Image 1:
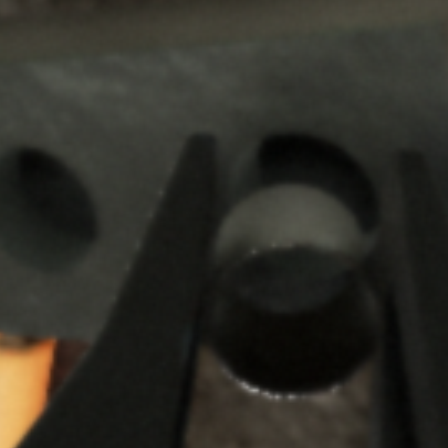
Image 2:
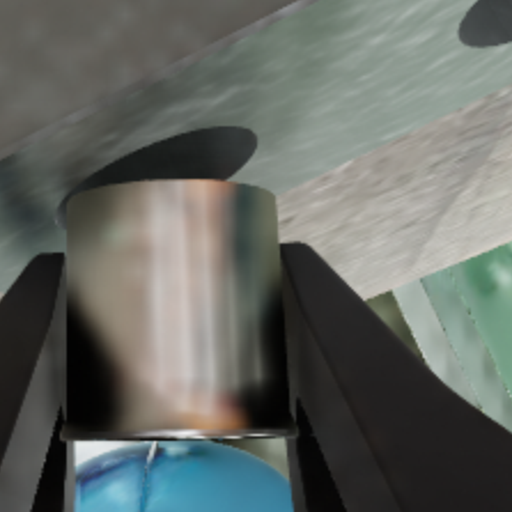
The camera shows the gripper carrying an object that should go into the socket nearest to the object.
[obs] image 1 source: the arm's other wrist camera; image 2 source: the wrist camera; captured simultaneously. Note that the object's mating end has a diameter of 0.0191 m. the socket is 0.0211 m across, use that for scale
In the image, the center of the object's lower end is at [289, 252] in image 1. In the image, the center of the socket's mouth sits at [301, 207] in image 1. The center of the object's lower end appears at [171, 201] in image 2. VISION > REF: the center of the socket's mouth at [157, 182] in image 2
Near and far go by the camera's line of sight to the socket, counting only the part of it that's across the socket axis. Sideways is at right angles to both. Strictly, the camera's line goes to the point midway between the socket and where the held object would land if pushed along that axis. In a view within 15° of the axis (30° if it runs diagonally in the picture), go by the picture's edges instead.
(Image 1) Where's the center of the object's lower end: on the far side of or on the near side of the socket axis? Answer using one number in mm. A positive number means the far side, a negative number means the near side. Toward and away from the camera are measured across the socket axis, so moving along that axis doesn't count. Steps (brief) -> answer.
Image 1: leading end at [289, 252], socket at [301, 207]
Image 2: leading end at [171, 201], socket at [157, 182]
Let g be the gap along the axis, d the offset away from image 1's camera, and s the offset to the right in image 1
s ≈ 2.2 mm
In image 1 it looks 5.6 mm out along the axis: 0.52 g + 0.85 d - 0.01 s = 5.6
In image 2 it looks 2.1 mm out along the axis: 0.95 g - 0.26 d - 0.17 s = 2.1
Solving: g = 3.8 mm, d = 4.3 mm
Final answer: 4.3
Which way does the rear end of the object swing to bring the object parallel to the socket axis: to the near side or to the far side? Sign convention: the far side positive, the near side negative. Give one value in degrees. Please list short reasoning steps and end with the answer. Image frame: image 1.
Leading end at [289, 252]
20 mm back along its center line: [294, 322]
If it were straight, that would be at [232, 329]
The difference has a component of 35.5 px to the near side
At about 6.9 px/mm, that's 35.5 / 6.9 = 5.1 mm
Its rear end leans asin(5.1 / 20) = 15° that way, so its leading end points to the far side
Final answer: 15
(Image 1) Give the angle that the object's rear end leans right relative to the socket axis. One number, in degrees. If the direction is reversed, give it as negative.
15
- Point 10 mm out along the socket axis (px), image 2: [197, 277]
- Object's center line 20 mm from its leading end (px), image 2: [179, 434]
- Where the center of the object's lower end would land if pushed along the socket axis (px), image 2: [155, 165]
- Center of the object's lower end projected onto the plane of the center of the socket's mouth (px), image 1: [298, 239]
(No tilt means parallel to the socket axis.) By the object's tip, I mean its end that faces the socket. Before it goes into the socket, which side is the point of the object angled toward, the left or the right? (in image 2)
It's angled toward the right.
